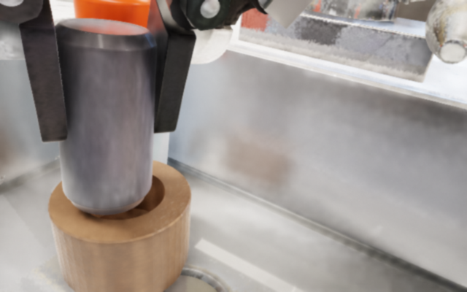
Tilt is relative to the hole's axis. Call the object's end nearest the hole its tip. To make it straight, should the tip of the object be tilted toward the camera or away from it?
The tip should be tilted 2° away from the camera.

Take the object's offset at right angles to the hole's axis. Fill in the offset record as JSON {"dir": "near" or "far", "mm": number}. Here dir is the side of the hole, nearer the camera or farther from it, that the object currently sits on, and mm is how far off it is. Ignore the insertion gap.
{"dir": "near", "mm": 1.9}

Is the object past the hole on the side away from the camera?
No

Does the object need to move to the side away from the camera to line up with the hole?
Yes

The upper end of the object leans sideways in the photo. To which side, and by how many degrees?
Right, 3°

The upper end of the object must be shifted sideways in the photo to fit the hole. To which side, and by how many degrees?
Left, 3°

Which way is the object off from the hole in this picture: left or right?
left

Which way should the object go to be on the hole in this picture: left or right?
right

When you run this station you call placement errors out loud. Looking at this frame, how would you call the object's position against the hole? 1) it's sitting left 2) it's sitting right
1
